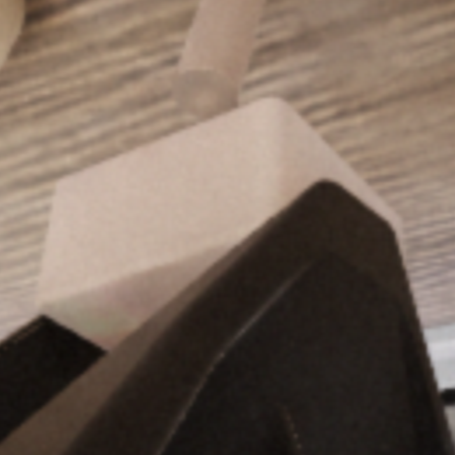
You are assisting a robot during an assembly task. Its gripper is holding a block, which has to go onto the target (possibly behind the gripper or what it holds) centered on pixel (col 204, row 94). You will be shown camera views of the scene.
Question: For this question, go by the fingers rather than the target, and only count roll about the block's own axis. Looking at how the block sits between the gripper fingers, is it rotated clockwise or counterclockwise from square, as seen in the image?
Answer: Clockwise
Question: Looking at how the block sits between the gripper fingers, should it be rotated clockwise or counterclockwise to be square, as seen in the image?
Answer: Counterclockwise
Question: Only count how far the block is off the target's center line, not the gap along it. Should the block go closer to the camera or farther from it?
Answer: Closer
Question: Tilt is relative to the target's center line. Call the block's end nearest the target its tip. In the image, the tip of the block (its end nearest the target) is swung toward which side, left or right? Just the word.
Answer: left
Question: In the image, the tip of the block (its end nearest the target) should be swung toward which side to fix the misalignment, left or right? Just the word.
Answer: right
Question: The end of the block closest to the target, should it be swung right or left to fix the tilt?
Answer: It should be swung right.
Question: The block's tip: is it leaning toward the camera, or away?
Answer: toward
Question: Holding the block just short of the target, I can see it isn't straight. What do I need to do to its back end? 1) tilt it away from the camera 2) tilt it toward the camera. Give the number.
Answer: 2
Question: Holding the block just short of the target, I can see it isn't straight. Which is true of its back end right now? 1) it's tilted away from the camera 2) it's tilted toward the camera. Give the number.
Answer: 1
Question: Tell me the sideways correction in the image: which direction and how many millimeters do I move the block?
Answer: Left, 6.7 mm
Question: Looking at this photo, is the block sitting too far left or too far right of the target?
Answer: It's sitting too far right.
